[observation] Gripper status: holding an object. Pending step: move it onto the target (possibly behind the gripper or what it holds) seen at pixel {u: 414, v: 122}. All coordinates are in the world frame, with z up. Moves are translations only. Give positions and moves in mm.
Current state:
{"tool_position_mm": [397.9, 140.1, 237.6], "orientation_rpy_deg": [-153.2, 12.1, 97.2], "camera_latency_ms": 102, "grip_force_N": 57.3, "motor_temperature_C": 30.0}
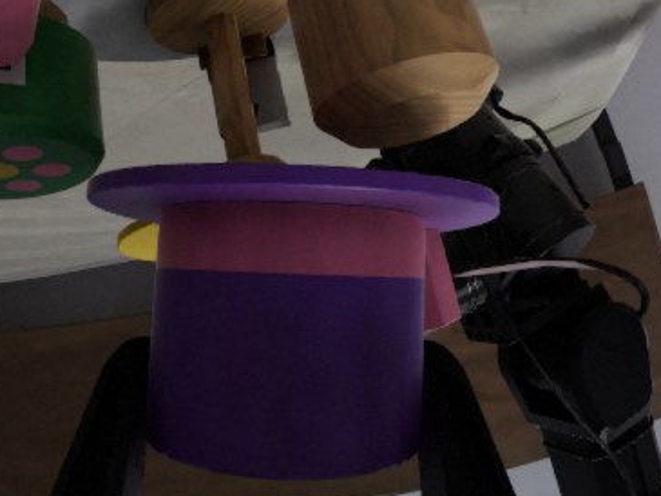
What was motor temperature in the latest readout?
30.0 C

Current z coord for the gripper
237.6 mm

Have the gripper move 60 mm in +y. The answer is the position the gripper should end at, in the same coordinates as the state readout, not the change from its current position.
[397.9, 200.1, 237.6]

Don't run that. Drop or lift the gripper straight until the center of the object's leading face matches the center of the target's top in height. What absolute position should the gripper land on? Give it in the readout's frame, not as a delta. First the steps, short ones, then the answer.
Now at [397.9, 140.1, 237.6]
Move by [0.0, 0.0, -10.3]
x: 397.9 + 0.0 = 397.9
y: 140.1 + 0.0 = 140.1
z: 237.6 - 10.3 = 227.3
=> [397.9, 140.1, 227.3]
